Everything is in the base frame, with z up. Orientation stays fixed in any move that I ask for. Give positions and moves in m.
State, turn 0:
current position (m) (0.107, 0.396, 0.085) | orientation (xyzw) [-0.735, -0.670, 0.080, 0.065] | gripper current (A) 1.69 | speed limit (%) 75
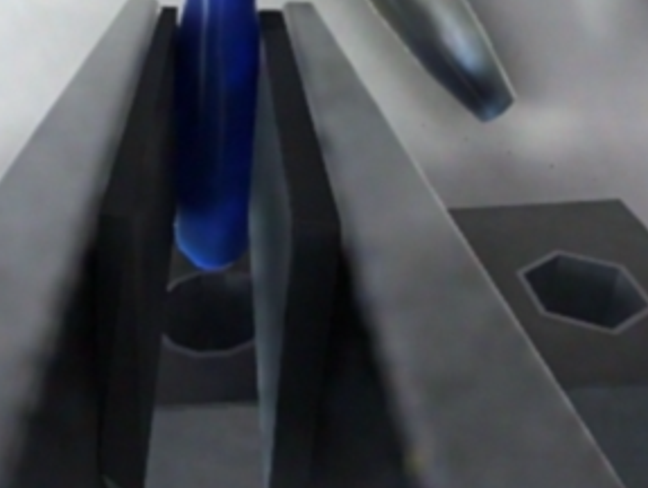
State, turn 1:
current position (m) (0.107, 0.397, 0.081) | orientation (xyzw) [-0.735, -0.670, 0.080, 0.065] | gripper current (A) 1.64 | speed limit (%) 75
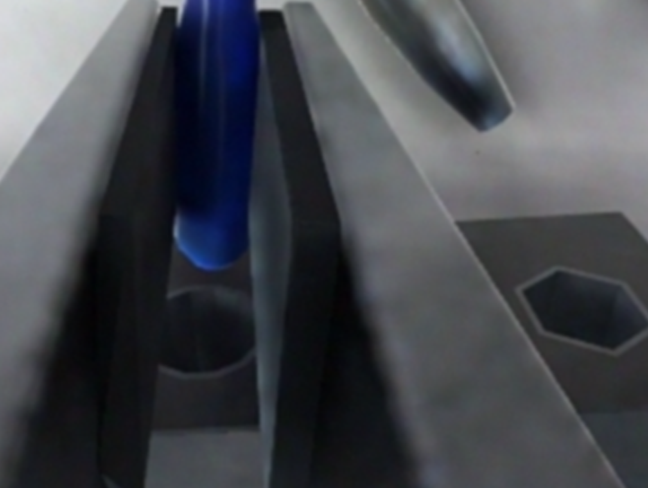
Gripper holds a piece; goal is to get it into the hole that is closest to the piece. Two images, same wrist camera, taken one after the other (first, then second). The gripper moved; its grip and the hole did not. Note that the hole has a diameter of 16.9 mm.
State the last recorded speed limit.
75%
